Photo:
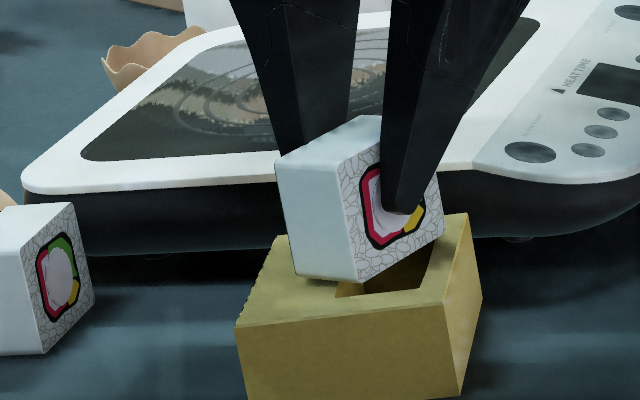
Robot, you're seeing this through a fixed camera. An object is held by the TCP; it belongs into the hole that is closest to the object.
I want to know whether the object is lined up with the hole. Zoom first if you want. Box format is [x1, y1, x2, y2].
[220, 90, 510, 380]
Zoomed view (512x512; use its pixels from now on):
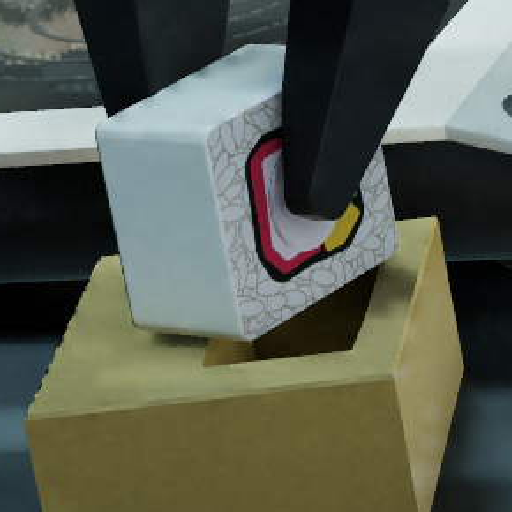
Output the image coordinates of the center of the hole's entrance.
(293, 308)
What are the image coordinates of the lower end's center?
(269, 292)
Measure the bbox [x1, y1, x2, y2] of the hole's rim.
[198, 252, 384, 368]
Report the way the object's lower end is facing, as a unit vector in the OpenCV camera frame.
[0.18, 0.94, 0.30]
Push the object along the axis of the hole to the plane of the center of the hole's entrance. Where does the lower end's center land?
(270, 301)
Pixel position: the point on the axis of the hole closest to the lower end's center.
(292, 299)
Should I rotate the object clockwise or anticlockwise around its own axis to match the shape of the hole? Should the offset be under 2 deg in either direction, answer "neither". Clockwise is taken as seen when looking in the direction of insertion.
anticlockwise
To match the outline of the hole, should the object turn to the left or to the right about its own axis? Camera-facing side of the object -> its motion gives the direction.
right
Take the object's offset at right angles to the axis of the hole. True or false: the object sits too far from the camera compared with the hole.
True
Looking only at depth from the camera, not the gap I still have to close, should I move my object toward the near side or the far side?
Toward the near side.
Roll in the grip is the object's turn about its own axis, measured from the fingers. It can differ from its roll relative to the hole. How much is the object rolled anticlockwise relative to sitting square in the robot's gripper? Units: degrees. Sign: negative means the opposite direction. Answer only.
-12
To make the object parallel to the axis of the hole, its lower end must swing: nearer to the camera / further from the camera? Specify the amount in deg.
further, 1 deg
